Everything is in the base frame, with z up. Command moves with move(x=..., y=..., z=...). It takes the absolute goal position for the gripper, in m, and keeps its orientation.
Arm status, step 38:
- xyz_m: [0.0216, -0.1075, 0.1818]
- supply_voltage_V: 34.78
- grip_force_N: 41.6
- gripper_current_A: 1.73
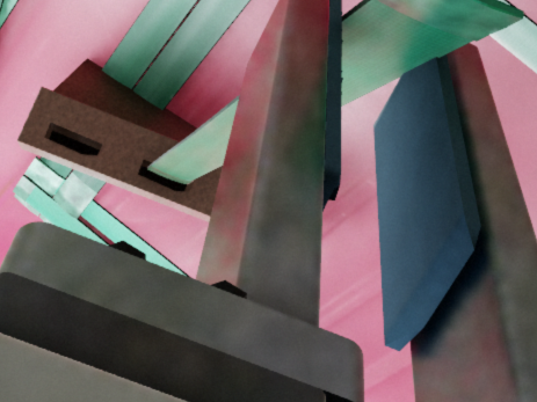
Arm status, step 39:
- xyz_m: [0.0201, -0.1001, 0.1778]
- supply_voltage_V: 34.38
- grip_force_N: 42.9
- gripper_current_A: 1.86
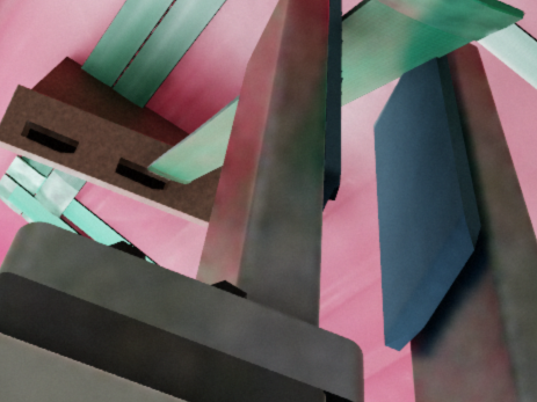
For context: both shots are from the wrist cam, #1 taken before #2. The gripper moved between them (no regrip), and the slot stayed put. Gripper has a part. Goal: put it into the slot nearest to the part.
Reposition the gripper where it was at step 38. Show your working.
Now at [0.0201, -0.1001, 0.1778]
Move by [0.0015, -0.0074, 0.0040]
x: 0.0201 + 0.0015 = 0.0216
y: -0.1001 - 0.0074 = -0.1075
z: 0.1778 + 0.0040 = 0.1818
Answer: move(x=0.0216, y=-0.1075, z=0.1818)
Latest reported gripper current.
1.86 A
